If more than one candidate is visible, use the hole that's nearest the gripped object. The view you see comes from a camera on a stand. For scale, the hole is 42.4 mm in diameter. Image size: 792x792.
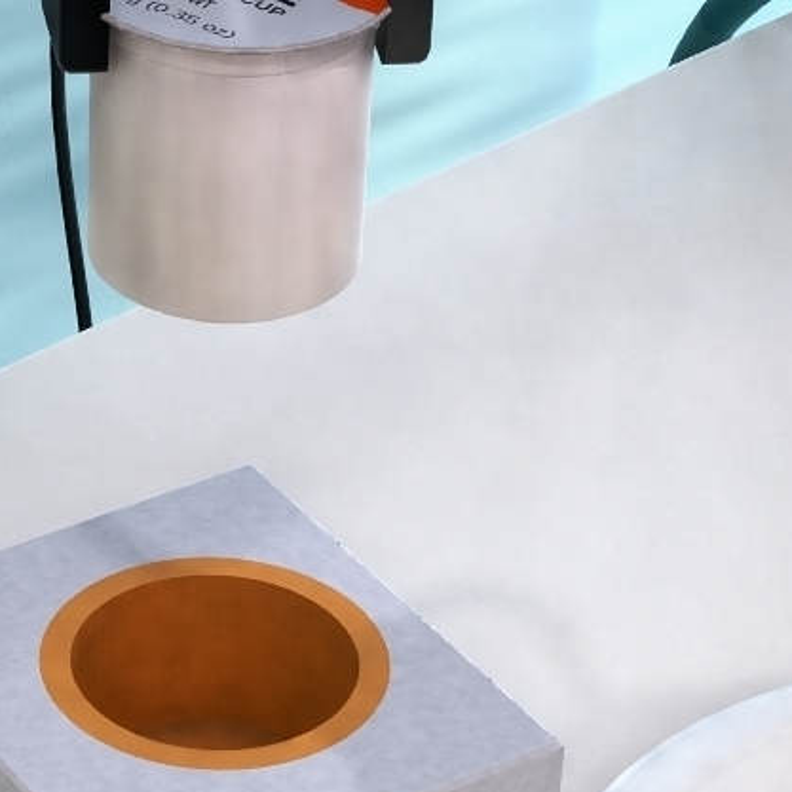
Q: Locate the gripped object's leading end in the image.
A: [224, 255]

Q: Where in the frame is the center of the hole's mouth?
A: [215, 660]

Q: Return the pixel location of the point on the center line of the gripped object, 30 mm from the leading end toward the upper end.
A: [231, 66]

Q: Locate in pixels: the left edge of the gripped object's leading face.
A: [87, 249]

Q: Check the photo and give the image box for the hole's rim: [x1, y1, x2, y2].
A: [70, 575, 359, 750]

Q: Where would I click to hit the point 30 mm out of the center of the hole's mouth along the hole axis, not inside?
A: [222, 493]

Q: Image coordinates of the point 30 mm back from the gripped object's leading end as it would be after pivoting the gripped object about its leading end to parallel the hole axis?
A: [231, 68]

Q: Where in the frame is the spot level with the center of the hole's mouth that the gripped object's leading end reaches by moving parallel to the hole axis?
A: [209, 625]

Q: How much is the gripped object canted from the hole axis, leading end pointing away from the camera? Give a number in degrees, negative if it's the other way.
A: -1

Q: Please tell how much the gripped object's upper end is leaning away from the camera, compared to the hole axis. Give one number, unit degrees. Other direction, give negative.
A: 1

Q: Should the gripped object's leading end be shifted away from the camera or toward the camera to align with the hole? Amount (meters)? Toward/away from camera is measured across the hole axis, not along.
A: toward, 0.009 m

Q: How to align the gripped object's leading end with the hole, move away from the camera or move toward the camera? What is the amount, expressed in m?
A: toward, 0.009 m

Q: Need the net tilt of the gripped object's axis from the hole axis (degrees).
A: 1°
